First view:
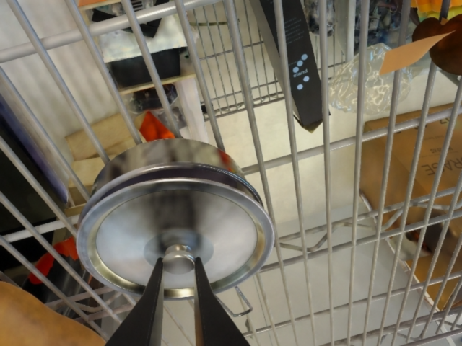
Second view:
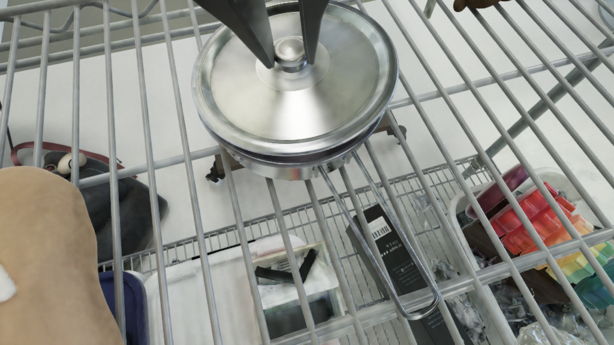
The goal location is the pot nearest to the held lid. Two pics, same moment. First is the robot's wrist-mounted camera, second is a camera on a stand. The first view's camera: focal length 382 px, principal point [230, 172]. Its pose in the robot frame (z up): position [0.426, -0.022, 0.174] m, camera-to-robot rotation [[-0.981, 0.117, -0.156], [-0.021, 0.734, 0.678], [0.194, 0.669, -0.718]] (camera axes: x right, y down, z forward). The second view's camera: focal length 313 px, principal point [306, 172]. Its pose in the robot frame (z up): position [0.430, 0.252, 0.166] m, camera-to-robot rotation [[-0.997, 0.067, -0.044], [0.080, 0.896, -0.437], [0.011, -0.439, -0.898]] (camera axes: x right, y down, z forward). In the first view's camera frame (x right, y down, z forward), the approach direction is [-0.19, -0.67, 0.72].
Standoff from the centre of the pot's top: 7.0 mm
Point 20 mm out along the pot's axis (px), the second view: [290, 49]
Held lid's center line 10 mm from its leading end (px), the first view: [179, 260]
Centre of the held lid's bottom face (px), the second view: [293, 69]
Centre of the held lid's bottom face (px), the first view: [178, 244]
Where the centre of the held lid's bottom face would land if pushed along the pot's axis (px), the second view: [294, 79]
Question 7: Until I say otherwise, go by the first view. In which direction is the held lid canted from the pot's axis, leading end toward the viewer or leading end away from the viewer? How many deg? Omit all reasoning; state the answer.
Away, 1°
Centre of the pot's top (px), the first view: [175, 234]
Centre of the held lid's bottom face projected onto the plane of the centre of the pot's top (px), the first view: [177, 234]
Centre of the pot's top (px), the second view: [292, 80]
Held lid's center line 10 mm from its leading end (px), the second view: [291, 53]
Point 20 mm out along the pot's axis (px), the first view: [179, 266]
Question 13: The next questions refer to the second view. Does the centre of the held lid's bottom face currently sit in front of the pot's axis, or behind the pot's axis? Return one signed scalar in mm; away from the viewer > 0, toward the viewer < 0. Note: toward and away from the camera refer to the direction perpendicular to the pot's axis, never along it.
0.3
